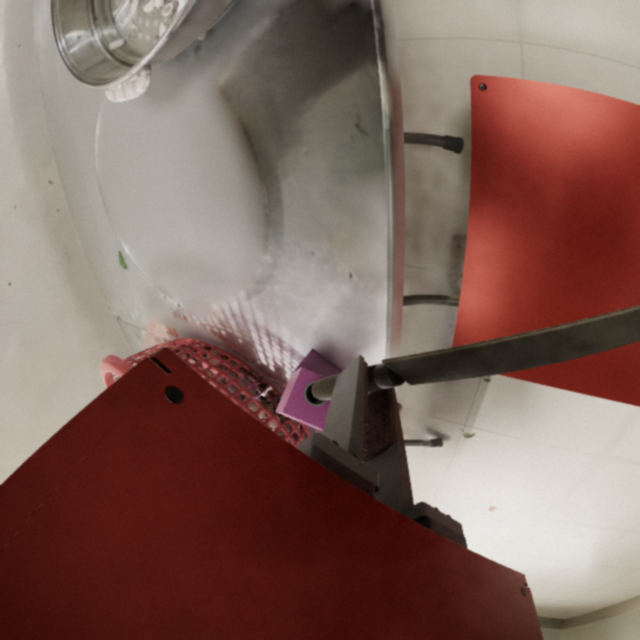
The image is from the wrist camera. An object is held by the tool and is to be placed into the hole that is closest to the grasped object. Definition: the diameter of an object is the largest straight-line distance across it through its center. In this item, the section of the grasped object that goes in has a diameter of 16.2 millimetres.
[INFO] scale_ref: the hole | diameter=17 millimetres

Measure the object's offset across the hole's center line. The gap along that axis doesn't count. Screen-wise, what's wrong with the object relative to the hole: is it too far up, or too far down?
It's too far up on the screen.
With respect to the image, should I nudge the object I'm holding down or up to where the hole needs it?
down
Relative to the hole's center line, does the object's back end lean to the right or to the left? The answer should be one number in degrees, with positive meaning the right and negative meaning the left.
10
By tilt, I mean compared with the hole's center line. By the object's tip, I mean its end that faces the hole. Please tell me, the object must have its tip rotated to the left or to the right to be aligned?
To the right.
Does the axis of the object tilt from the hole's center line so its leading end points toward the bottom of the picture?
yes
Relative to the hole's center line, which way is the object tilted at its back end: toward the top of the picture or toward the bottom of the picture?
up
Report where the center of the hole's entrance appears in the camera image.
(316, 393)
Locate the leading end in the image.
(320, 390)
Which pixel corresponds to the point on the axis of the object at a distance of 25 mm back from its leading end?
(334, 387)
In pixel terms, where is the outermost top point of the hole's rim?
(316, 382)
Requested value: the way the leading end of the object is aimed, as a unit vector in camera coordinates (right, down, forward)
[-0.40, 0.28, 0.87]
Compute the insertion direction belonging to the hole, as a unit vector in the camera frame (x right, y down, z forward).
[-0.23, 0.26, 0.94]
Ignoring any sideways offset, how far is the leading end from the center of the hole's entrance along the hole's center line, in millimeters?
Can't tell exactly when looking along the axis: roughly 0 to 20 mm. A look from the side would settle it.
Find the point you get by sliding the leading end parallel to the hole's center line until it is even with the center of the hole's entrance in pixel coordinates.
(317, 390)
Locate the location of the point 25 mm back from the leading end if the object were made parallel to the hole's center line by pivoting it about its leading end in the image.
(328, 388)
